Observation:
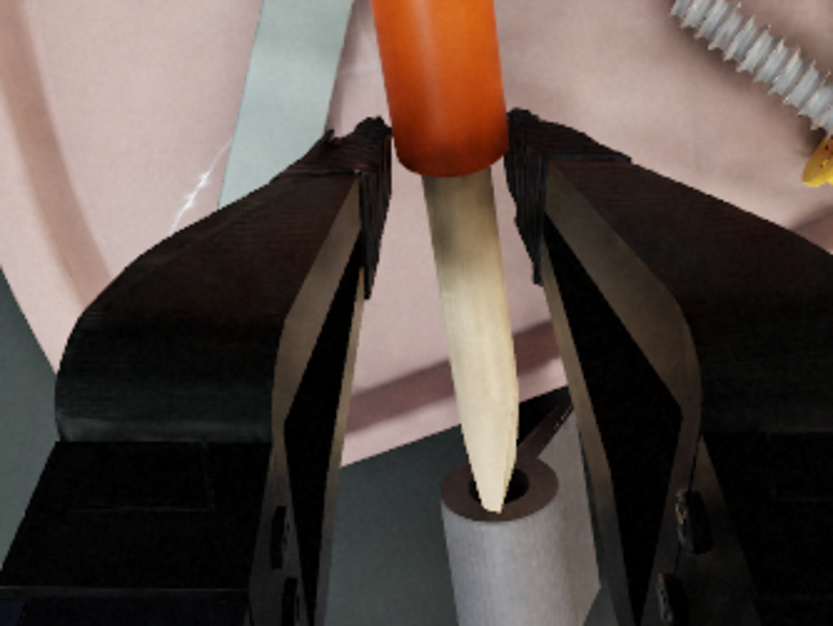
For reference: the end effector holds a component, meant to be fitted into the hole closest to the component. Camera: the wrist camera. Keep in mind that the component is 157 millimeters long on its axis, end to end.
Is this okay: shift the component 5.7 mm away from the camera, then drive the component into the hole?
No. Tilt the component's back end 18.2° away from the camera, pivoting on its leading end. Then make that move, and push it straight in.
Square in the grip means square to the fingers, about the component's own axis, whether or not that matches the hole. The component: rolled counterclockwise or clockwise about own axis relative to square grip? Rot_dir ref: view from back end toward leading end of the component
Clockwise
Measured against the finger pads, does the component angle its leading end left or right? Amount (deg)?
Right, 7.3°
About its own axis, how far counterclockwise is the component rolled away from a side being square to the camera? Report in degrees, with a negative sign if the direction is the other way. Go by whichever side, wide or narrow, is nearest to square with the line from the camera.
-20.9
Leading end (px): (499, 485)
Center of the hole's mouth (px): (498, 485)
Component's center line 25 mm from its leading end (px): (486, 389)
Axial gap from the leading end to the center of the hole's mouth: 3.4 mm
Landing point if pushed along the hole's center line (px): (502, 501)
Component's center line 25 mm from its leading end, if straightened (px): (482, 365)
